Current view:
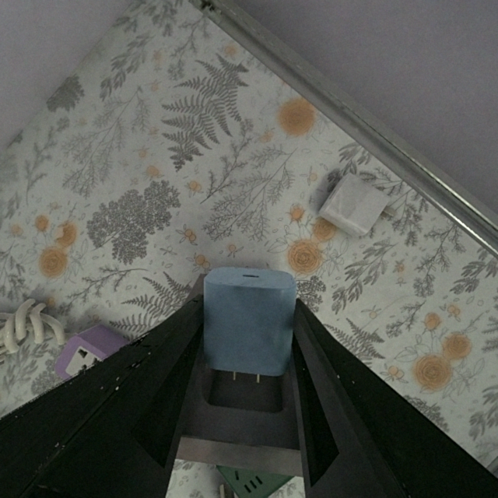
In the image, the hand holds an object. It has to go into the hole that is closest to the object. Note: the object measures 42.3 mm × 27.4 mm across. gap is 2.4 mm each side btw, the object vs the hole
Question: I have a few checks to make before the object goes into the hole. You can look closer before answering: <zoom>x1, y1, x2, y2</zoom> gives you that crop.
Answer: <zoom>120, 230, 350, 460</zoom>
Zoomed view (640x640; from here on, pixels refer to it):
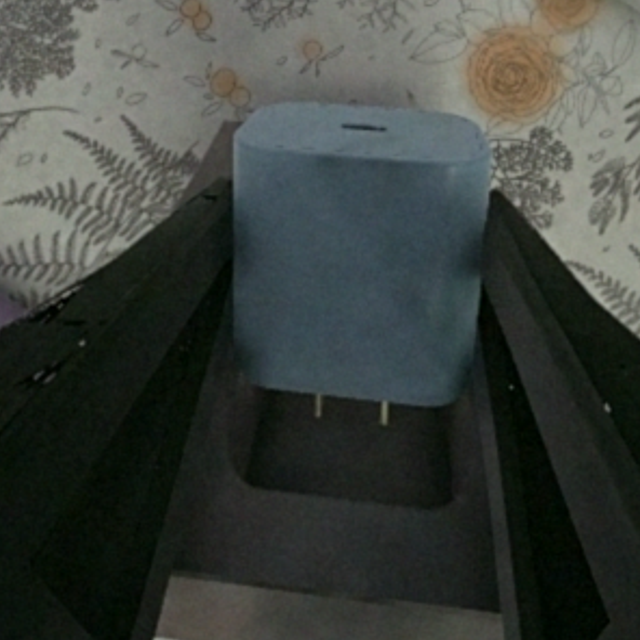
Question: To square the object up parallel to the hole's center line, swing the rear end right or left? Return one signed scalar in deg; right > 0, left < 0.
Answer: -1
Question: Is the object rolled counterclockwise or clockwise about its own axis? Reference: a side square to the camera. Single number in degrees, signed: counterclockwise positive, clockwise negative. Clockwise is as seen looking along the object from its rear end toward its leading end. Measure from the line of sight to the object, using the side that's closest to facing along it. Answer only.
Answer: -4
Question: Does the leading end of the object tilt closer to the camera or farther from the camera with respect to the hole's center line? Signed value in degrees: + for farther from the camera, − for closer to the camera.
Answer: -18
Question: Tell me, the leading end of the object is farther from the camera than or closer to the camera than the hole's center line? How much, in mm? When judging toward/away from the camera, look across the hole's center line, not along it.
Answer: 2.8 mm closer
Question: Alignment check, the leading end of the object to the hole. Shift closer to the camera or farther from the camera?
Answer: Farther
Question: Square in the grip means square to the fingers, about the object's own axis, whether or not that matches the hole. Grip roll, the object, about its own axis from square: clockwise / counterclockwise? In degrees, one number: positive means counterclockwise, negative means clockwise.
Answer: -1
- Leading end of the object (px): [351, 410]
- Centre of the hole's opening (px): [351, 397]
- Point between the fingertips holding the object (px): [361, 209]
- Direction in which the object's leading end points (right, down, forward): [-0.04, 0.98, 0.17]
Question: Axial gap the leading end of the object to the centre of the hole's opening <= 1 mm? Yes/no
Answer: Yes
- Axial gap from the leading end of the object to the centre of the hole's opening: 0.9 mm
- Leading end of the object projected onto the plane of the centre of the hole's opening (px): [351, 412]
